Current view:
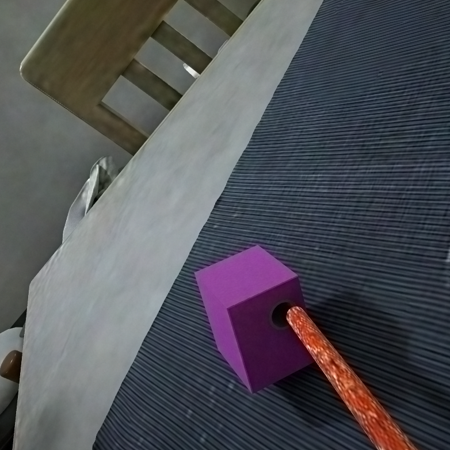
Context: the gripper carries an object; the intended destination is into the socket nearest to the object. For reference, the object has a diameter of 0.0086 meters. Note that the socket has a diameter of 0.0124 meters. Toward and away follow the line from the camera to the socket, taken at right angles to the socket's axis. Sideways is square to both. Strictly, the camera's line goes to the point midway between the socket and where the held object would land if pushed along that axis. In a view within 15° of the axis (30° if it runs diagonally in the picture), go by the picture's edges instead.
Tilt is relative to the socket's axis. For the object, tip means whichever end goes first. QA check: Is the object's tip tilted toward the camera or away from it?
The tip is tilted 14.9° away from the camera.
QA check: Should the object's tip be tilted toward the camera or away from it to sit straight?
The tip should be tilted 14.9° toward the camera.
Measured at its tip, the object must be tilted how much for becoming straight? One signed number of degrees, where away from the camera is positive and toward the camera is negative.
-14.9°
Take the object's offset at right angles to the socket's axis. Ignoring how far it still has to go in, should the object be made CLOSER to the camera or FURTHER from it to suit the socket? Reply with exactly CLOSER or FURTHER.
FURTHER
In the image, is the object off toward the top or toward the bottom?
Top
